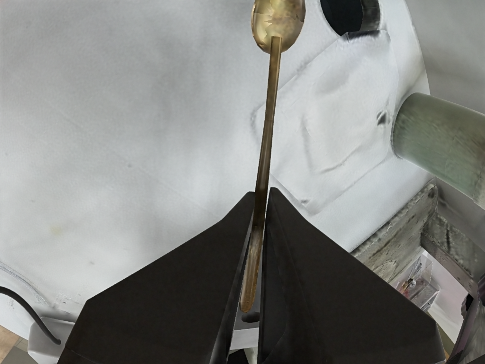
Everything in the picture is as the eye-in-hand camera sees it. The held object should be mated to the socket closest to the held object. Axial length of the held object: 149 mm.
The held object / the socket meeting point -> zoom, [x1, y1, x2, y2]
[180, 250, 280, 350]
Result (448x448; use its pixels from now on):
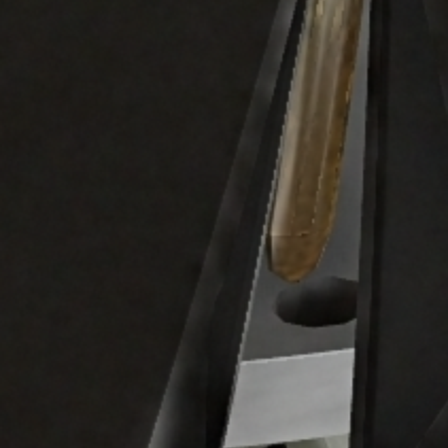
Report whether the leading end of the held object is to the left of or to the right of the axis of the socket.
Left
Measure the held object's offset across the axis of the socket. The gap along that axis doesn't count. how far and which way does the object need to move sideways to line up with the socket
4.4 mm right
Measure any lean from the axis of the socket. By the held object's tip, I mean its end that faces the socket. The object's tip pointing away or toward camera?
toward
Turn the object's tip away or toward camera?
away
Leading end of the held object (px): (291, 277)
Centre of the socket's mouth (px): (323, 301)
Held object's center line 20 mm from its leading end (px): (307, 169)
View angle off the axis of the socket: 29°
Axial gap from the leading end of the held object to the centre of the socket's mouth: 5.2 mm
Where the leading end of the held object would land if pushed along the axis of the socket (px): (288, 297)
